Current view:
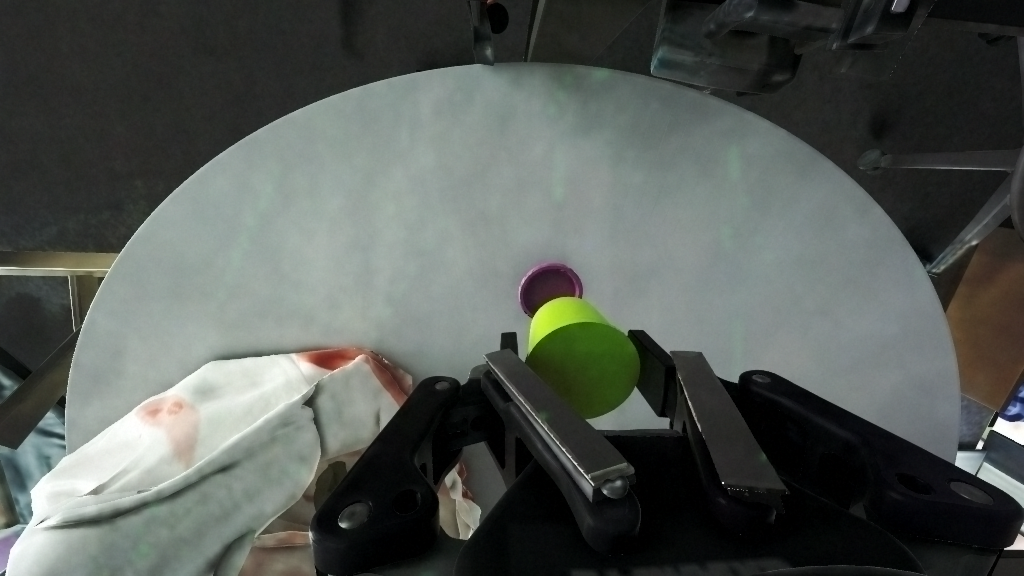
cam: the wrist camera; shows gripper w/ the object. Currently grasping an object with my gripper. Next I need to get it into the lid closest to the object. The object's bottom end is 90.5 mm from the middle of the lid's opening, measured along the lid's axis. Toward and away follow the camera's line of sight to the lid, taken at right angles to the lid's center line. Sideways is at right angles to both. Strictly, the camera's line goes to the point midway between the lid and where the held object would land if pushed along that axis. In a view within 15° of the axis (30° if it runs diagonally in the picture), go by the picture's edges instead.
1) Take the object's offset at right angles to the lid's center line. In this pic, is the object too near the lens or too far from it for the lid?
Too near

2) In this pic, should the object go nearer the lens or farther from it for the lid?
Farther
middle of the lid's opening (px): (550, 294)
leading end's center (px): (565, 327)
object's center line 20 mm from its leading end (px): (573, 343)
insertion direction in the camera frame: [-0.02, -0.30, 0.95]
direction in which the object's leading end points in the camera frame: [-0.04, -0.28, 0.96]
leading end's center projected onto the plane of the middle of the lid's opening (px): (546, 280)
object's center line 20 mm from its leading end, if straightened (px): (572, 344)
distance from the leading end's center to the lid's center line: 12 mm
